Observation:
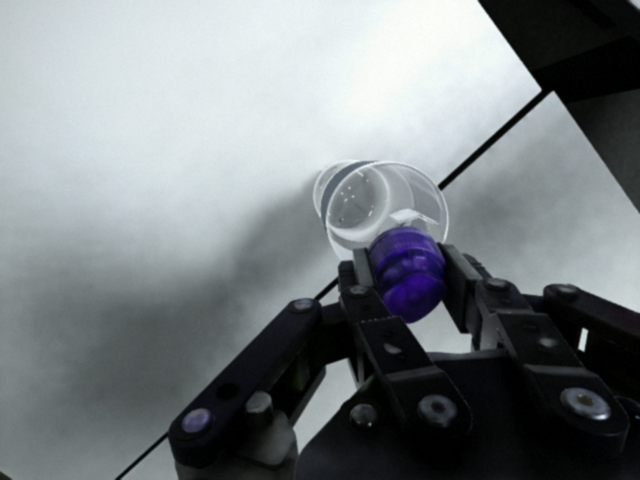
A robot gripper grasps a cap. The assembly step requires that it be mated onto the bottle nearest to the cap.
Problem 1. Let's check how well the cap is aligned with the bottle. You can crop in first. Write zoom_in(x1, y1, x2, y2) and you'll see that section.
zoom_in(310, 150, 470, 310)
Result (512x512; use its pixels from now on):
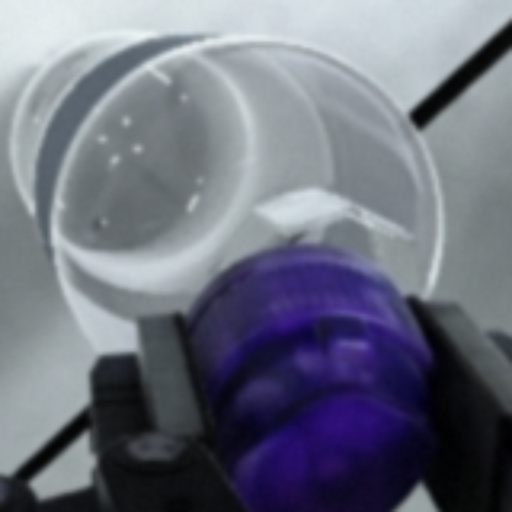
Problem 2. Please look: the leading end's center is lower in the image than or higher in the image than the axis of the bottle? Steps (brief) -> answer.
Leading end at (292, 346), bottle at (341, 298)
Gap along the axis ≈ 7.0 mm
Pushed straight on, it lands at (279, 333)
Its miss has a component of 33.6 px toward the bottom of the picture
Scale that way ≈ 6.8 px/mm
Offset = 33.6 / 6.8 = 4.9 mm
Answer: lower
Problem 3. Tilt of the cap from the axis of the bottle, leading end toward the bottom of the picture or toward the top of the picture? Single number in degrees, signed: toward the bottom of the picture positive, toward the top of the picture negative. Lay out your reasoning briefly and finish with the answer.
Leading end at (292, 346)
20 mm back along its center line: (323, 433)
If it were straight, that would be at (339, 390)
The difference has a component of 46.0 px toward the bottom of the picture
At about 7.83 px/mm, that's 46.0 / 7.83 = 5.9 mm
Its rear end leans asin(5.9 / 20) = 17° that way, so its leading end points toward the top of the picture
Answer: -17
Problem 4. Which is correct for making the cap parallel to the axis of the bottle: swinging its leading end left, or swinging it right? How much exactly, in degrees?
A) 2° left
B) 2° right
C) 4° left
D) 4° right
C
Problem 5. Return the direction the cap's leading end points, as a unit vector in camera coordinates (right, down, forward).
[0.01, -0.49, 0.87]
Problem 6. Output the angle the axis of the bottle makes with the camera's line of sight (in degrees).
23
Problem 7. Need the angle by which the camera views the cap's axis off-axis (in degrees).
34
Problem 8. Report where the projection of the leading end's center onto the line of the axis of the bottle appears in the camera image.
(358, 310)
